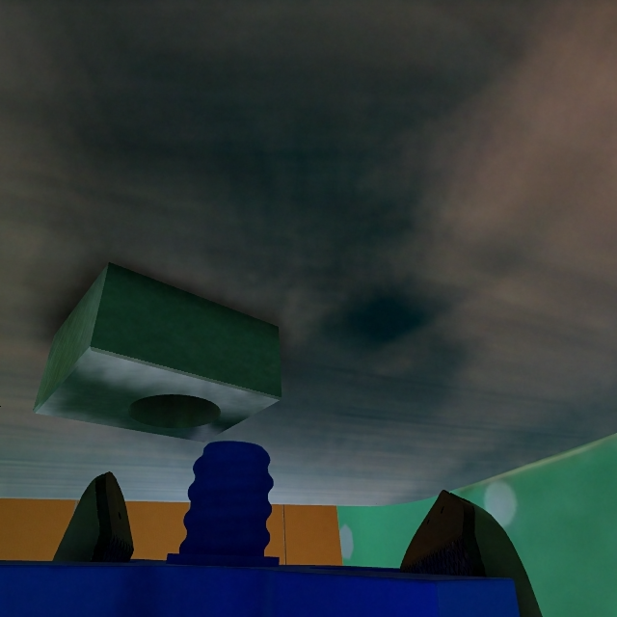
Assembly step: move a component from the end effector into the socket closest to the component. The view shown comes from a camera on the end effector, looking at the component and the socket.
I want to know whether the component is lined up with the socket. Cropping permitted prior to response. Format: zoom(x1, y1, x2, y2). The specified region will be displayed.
zoom(40, 297, 360, 617)
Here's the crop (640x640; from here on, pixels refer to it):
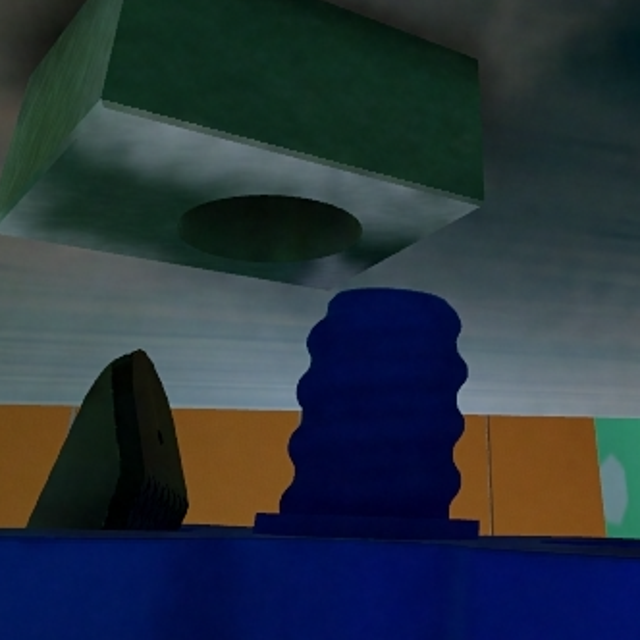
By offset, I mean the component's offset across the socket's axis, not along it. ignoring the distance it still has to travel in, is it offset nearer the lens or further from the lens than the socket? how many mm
further from the lens, 11.5 mm
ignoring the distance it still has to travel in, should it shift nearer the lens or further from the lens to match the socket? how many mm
nearer the lens, 11.5 mm
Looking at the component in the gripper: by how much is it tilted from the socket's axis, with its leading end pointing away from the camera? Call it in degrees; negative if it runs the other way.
-6
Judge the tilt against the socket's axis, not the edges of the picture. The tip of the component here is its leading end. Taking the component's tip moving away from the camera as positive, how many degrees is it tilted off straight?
-6°
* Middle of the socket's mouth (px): [271, 231]
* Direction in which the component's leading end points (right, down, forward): [0.03, -0.87, 0.49]
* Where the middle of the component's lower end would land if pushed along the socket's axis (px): [394, 262]
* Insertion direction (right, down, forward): [-0.08, -0.82, 0.56]
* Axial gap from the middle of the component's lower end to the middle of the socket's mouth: 5.4 mm
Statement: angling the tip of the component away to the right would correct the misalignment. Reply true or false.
false
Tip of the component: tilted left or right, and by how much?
Right by 5°
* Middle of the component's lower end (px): [394, 300]
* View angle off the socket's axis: 68°
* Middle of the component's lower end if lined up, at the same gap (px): [267, 273]
